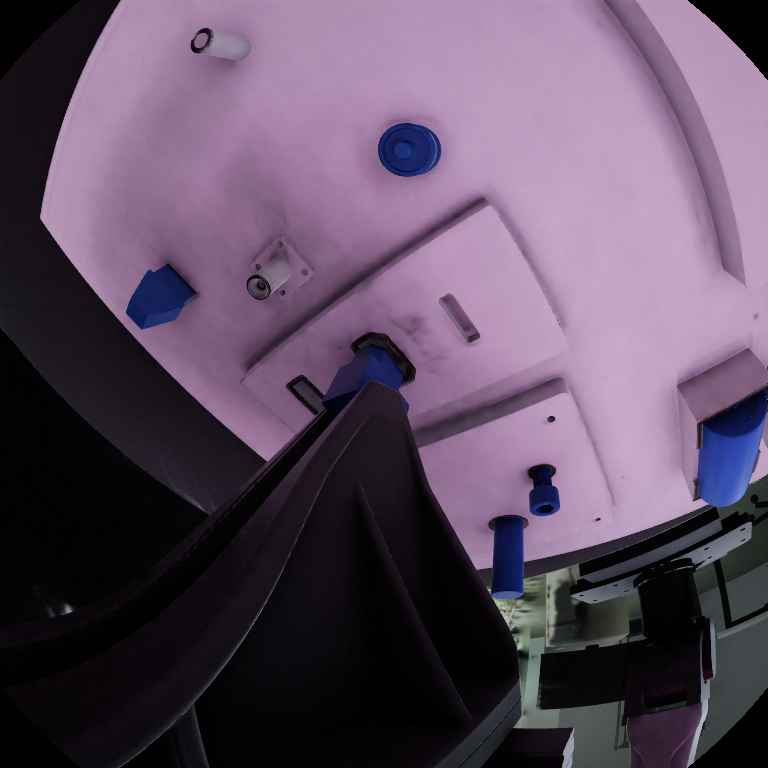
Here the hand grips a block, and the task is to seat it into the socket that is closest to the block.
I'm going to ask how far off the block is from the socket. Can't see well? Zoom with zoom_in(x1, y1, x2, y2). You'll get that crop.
zoom_in(330, 310, 450, 430)
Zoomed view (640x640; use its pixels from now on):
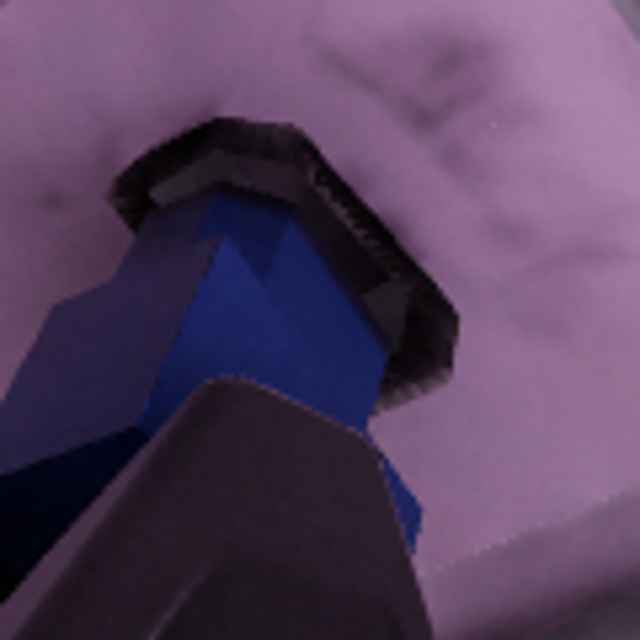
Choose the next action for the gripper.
It's lined up and straight, so push it straight in.
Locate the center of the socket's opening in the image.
x=292, y=266
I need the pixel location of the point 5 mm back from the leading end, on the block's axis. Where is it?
x=264, y=348
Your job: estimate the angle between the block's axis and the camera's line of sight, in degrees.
38.6°
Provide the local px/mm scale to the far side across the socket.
12.8
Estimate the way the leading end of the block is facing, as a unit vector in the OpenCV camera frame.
[0.22, -0.62, 0.75]
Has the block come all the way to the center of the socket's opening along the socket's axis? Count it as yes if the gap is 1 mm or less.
no
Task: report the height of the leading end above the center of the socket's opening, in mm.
2.9 mm
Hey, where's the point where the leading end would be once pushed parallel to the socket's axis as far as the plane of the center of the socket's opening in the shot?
x=293, y=270
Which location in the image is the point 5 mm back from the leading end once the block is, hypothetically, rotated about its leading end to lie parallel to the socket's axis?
x=266, y=348
